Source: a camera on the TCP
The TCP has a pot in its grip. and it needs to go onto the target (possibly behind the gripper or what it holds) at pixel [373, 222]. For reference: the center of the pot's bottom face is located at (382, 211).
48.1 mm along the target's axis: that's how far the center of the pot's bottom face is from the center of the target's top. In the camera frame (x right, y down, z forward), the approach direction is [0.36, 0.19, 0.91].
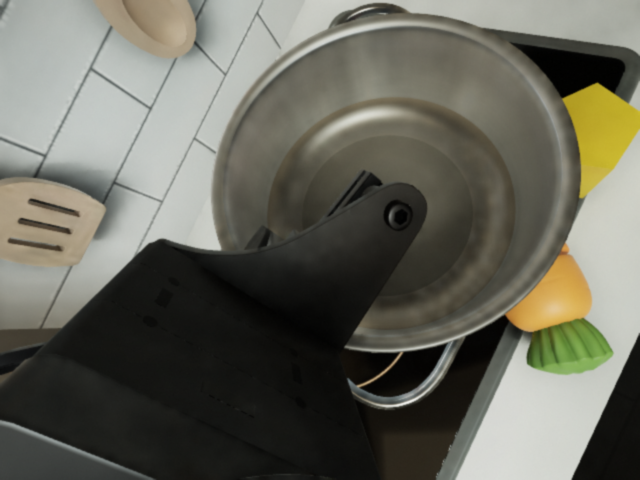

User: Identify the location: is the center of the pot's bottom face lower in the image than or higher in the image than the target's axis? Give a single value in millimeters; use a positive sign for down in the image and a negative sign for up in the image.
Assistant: 8
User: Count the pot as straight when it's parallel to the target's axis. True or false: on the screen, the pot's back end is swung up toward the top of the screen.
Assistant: True
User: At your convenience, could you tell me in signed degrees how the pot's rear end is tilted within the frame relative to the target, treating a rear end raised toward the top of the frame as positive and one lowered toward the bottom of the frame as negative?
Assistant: +2°
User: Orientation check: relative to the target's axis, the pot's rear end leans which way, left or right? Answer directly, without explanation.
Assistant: right
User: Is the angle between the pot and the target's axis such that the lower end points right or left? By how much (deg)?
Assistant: left, 8°
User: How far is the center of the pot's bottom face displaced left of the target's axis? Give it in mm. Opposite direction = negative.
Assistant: -15
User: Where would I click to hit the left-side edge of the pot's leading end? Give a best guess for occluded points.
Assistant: (287, 217)
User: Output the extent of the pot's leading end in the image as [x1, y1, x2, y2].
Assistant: [287, 122, 491, 313]
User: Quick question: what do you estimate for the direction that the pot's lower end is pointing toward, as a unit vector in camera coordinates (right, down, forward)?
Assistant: [0.23, 0.23, 0.95]
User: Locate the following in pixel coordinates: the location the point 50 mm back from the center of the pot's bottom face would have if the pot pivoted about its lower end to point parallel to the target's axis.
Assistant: (354, 173)
